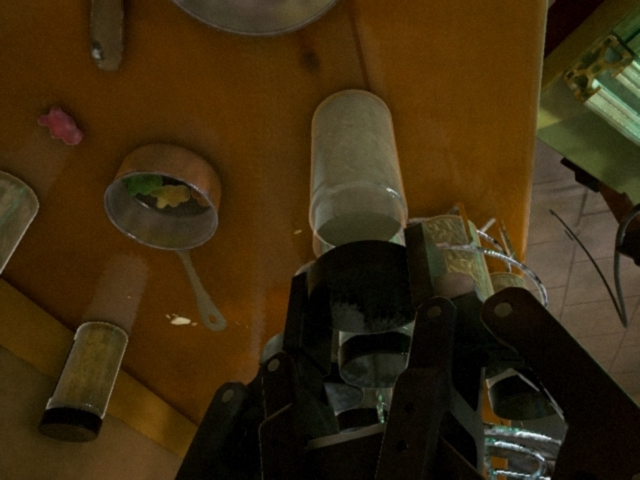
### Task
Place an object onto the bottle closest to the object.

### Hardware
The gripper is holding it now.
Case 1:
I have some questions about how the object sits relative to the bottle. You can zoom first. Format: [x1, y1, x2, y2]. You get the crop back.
[280, 150, 490, 360]
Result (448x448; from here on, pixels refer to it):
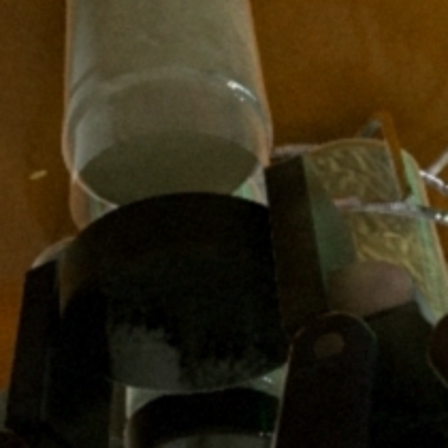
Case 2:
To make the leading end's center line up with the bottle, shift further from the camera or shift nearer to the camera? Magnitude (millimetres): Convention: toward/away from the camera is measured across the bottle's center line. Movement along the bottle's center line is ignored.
2.8 mm further
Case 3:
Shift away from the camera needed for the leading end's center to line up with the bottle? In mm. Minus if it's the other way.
2.8
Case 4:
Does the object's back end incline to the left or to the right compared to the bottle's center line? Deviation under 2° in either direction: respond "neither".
neither
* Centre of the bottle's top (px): (167, 155)
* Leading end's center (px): (184, 272)
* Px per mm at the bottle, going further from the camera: 3.4
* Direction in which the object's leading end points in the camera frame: [-0.01, -0.75, 0.66]
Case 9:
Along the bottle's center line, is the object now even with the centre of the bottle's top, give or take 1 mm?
No
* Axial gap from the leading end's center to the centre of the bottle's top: 32.3 mm
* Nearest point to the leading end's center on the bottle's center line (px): (176, 282)
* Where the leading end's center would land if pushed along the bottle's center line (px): (174, 145)
